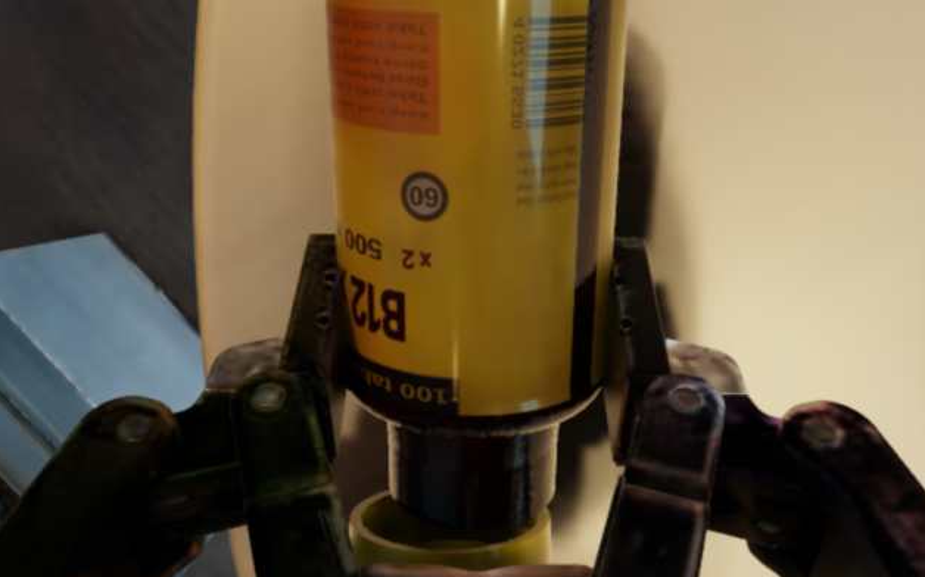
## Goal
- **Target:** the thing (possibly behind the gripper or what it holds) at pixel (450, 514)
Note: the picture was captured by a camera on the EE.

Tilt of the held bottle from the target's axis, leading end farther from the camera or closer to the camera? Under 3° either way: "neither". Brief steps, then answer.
If it were straight, the held bottle would be seen about 71° from end-on
It's seen about 58° from end-on
Its tail end leans 71 - 58 = 13° closer to the camera, so its leading end points farther from the camera
=> farther
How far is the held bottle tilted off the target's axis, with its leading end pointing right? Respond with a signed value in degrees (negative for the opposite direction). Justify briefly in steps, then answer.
Leading end at x=472, y=482
50 mm back along its center line: x=474, y=242
If it were straight, that would be at x=471, y=230
The difference has a component of 2.4 px right
At about 5.38 px/mm, that's 2.4 / 5.38 = 0.4 mm
Its tail end leans asin(0.4 / 50) = 0° that way
=> 0
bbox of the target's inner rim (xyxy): [360, 485, 538, 548]
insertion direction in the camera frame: [0.01, 0.99, 0.13]
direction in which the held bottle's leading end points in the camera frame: [-0.01, 0.93, 0.36]
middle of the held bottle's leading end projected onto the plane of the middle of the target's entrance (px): x=472, y=515
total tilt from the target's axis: 13°
